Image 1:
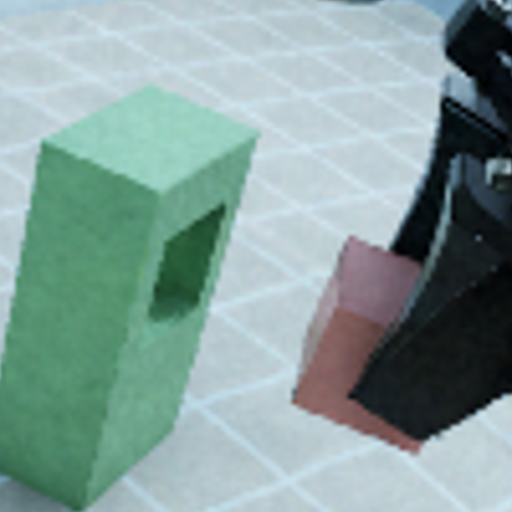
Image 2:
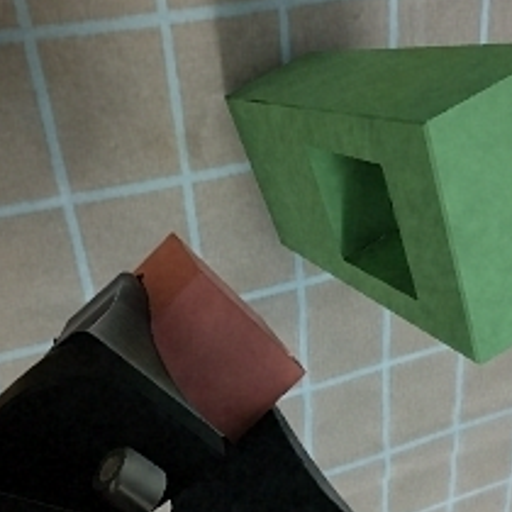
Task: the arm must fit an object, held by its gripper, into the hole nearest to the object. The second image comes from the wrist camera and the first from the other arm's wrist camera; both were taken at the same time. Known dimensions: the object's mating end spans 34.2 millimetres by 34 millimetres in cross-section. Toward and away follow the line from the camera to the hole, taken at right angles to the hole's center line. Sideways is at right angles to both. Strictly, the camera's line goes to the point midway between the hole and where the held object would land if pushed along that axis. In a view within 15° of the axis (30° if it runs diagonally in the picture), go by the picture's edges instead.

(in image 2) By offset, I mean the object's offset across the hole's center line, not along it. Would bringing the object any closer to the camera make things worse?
Yes
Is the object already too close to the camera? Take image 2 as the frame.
Yes
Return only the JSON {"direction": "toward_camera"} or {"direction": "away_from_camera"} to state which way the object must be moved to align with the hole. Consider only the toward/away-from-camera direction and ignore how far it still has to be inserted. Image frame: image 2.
{"direction": "away_from_camera"}
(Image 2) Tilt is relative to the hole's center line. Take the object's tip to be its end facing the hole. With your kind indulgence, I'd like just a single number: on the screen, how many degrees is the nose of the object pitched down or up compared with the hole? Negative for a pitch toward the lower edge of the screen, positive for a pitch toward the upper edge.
+15°
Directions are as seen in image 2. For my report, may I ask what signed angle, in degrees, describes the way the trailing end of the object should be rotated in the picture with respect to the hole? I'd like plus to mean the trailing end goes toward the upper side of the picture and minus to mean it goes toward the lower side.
+15°
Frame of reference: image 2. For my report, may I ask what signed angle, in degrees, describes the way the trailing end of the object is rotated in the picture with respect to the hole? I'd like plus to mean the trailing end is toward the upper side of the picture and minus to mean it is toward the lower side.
-15°
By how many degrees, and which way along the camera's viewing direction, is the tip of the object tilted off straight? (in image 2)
12° toward the camera
